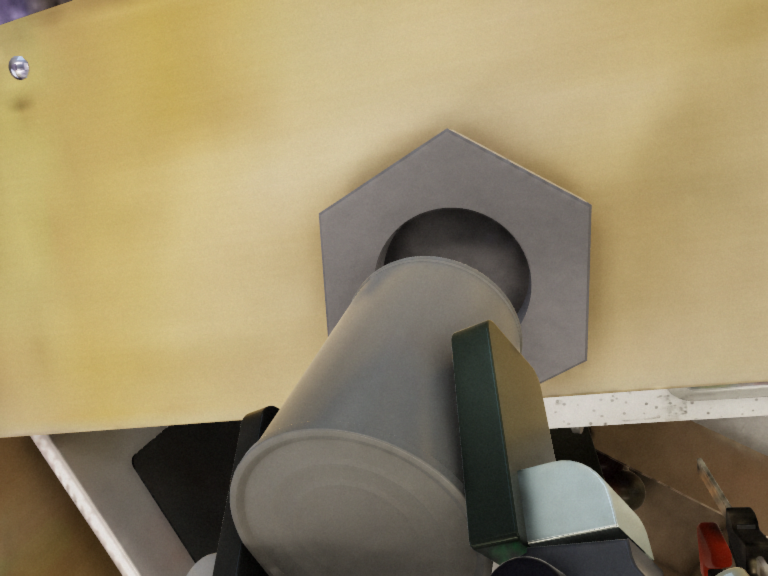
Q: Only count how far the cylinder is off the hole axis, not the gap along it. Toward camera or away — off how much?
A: 6.4 mm away from the camera.
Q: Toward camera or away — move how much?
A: 6.4 mm toward the camera.
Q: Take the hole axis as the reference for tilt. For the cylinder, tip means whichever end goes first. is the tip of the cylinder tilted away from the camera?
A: no
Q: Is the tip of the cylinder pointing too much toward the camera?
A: Yes
